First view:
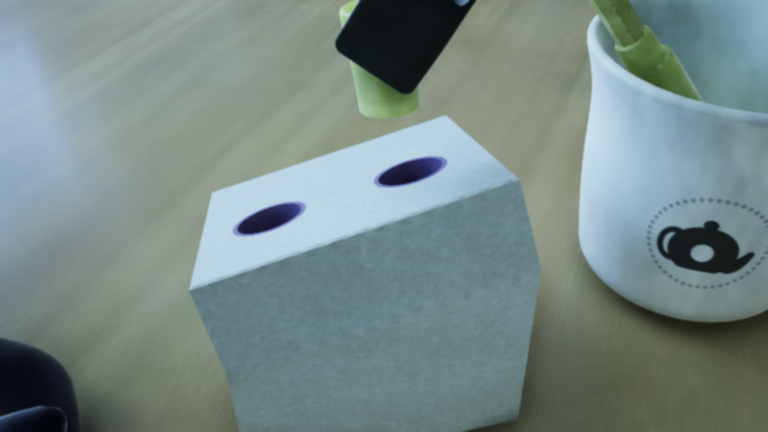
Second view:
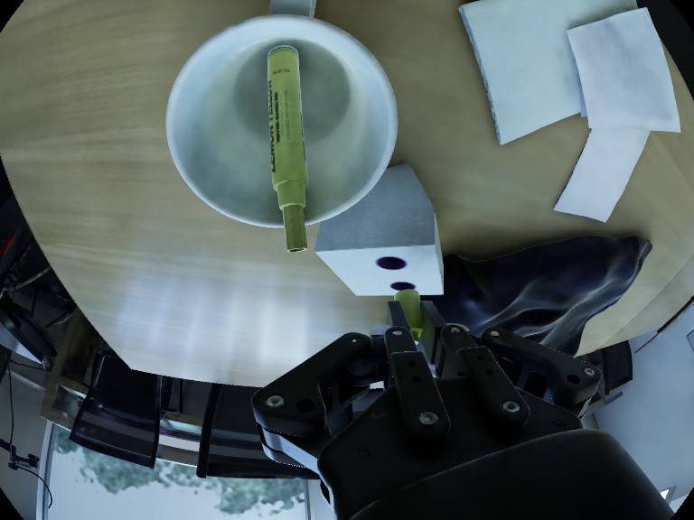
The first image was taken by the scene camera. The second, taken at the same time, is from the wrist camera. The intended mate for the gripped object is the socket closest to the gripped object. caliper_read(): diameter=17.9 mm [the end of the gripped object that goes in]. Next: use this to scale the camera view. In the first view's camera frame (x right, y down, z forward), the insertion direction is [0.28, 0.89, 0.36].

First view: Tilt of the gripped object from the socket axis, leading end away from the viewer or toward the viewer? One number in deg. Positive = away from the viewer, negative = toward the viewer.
+8.8

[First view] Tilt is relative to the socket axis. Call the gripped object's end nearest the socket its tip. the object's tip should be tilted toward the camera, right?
yes

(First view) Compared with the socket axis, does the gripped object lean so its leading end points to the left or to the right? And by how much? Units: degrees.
9.1° left

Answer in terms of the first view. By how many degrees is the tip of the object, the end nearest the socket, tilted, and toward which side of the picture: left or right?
9.1° to the left

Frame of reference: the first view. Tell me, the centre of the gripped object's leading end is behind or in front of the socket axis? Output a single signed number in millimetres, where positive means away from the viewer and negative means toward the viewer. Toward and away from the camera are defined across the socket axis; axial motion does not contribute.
-11.5
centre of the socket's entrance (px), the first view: [410, 171]
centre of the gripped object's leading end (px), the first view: [390, 106]
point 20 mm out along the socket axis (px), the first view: [390, 104]
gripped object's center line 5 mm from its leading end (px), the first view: [387, 88]
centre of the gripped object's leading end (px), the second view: [406, 295]
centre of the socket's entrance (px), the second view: [391, 263]
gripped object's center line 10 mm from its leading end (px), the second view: [408, 309]
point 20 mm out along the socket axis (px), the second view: [389, 291]
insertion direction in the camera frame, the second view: [0.13, -0.89, 0.43]
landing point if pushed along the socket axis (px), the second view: [408, 263]
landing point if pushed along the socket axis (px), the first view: [413, 184]

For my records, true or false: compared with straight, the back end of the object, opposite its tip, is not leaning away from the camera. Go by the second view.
True

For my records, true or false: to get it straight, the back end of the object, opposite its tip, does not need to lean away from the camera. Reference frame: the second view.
False
